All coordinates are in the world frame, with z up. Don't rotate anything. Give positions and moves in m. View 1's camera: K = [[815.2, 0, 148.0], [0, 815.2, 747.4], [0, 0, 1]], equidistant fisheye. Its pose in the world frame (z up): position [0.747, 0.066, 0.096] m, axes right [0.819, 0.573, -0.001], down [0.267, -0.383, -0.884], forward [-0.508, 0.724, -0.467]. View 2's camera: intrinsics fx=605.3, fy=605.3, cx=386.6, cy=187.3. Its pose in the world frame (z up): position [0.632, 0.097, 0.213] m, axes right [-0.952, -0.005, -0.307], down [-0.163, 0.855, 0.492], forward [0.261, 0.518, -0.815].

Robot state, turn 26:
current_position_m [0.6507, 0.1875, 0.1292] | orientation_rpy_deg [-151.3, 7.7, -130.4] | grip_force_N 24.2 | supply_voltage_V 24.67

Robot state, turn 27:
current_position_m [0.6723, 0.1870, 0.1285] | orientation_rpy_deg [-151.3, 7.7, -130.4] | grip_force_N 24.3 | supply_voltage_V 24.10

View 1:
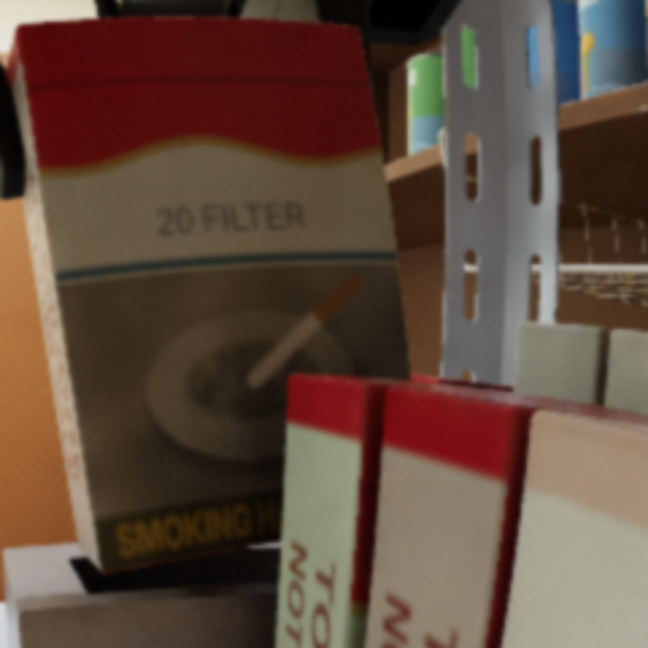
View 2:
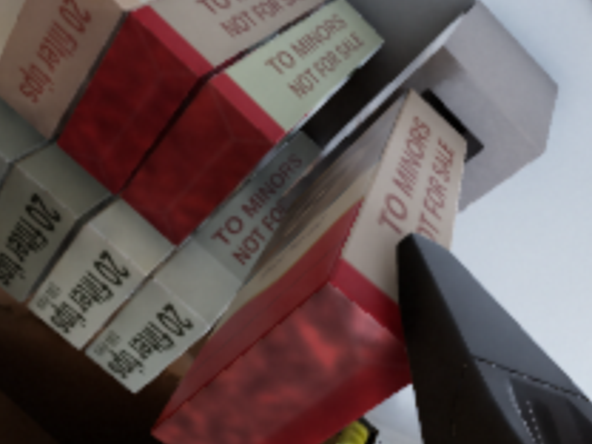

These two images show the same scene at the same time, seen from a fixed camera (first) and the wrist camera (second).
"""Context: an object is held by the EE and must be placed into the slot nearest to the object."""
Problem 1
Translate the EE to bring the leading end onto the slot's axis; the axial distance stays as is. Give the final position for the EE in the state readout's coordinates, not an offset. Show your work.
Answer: Now at [0.6723, 0.1870, 0.1285]
Move by [-0.0034, 0.0021, 0.0000]
x: 0.6723 - 0.0034 = 0.6689
y: 0.1870 + 0.0021 = 0.1891
z: 0.1285 + 0.0000 = 0.1285
=> [0.6689, 0.1891, 0.1285]

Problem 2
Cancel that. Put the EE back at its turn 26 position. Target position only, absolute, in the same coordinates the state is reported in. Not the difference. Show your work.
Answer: Now at [0.6723, 0.1870, 0.1285]
Move by [-0.0216, 0.0005, 0.0007]
x: 0.6723 - 0.0216 = 0.6507
y: 0.1870 + 0.0005 = 0.1875
z: 0.1285 + 0.0007 = 0.1292
=> [0.6507, 0.1875, 0.1292]

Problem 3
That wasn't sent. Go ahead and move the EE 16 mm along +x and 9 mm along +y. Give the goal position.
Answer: [0.6883, 0.1960, 0.1285]
